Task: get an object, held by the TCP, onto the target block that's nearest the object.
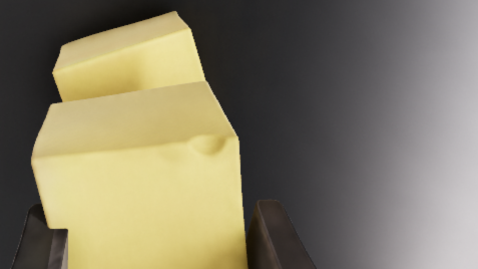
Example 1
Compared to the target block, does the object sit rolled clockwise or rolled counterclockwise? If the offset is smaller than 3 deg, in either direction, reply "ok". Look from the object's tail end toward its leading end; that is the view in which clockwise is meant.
clockwise
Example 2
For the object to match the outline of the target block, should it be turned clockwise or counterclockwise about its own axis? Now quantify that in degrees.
counterclockwise, 7.3 deg
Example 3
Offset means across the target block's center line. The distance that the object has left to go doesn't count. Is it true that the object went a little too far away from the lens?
Yes
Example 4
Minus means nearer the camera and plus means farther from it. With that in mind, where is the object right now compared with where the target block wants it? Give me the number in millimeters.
+6 mm
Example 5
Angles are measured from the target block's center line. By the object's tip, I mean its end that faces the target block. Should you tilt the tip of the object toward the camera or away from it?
away
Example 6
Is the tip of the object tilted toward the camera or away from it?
toward
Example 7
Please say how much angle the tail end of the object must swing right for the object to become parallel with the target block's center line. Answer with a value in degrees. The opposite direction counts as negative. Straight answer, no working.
-0.5
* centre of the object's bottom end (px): (142, 166)
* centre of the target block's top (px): (142, 118)
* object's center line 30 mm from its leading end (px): (148, 229)
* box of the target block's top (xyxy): [50, 27, 226, 200]
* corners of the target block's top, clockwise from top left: (50, 70), (192, 27), (226, 162), (97, 200)
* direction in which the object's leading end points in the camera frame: [-0.08, -0.43, 0.90]
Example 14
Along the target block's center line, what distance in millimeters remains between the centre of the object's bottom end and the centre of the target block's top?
Unclear when looking along the axis: roughly 7 to 23 mm. A side view would settle it.
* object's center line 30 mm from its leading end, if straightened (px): (146, 222)
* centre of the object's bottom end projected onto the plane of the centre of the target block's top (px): (140, 144)
